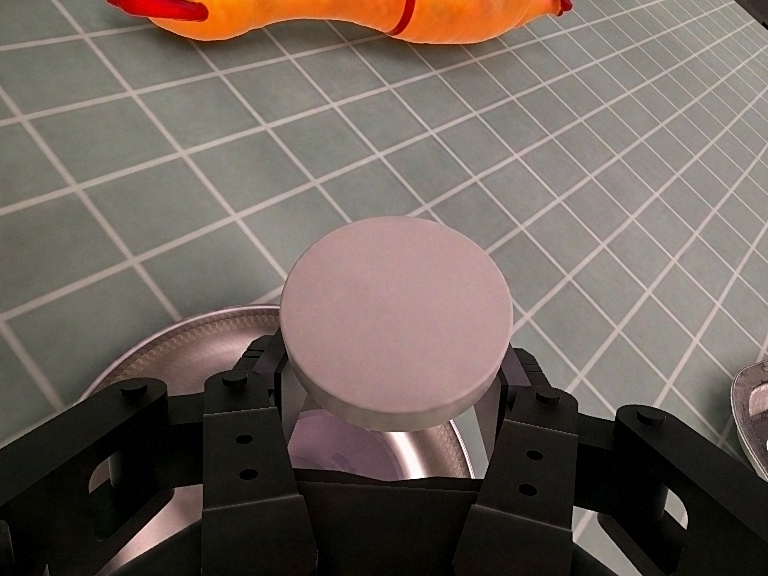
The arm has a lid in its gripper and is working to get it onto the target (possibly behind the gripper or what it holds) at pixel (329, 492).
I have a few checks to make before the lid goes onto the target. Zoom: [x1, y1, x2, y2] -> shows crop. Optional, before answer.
[130, 106, 600, 576]
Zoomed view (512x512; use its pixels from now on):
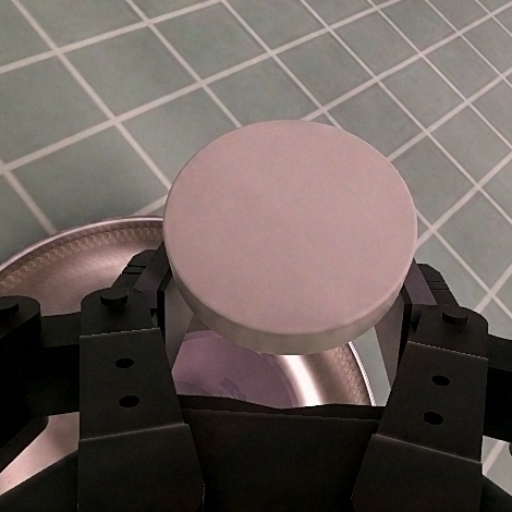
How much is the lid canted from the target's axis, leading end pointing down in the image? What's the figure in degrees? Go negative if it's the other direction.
1
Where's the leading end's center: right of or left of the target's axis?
right
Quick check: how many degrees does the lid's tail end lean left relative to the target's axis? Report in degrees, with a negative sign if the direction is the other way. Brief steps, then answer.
Leading end at (288, 241)
10 mm back along its center line: (290, 216)
If it were straight, that would be at (308, 219)
The difference has a component of 17.2 px left
At about 4.43 px/mm, that's 17.2 / 4.43 = 3.9 mm
Its tail end leans asin(3.9 / 10) = 23° that way, so its leading end points right
Final answer: 23
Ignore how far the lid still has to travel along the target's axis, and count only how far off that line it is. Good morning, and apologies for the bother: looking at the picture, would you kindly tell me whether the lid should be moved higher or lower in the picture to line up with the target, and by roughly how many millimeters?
Lower, by 30.8 mm
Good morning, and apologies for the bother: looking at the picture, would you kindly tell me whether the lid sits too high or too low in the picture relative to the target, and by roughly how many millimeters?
Too high, by 30.8 mm
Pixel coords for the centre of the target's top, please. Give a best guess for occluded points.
(217, 421)
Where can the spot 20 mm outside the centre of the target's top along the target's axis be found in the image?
(247, 400)
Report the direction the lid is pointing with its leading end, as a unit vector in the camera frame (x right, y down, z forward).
[-0.01, 0.57, 0.82]
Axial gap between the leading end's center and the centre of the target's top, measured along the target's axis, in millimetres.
37.1 mm
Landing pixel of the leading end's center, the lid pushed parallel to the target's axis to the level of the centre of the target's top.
(231, 303)
